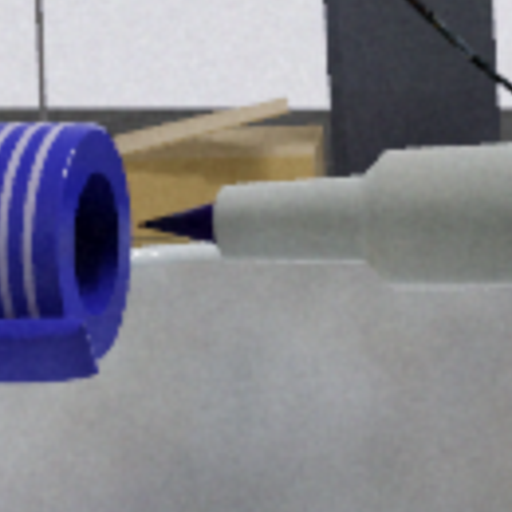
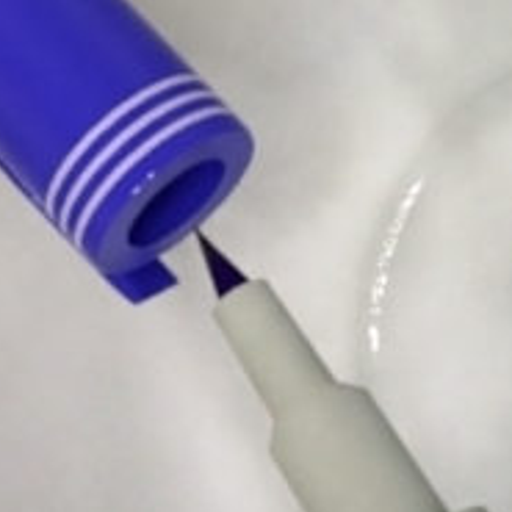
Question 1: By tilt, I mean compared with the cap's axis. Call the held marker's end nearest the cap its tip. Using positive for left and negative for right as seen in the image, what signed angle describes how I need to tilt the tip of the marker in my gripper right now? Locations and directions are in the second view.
9°

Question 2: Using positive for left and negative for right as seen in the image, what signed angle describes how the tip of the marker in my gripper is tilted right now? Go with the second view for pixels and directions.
-9°

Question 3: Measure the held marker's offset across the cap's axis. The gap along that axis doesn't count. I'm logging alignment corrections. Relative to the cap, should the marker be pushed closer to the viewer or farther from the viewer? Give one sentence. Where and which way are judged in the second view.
It should be pushed farther from the viewer.

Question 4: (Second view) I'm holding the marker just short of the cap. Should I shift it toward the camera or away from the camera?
I should shift it away from the camera.

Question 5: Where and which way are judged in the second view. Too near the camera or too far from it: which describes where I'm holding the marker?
Too near the camera.
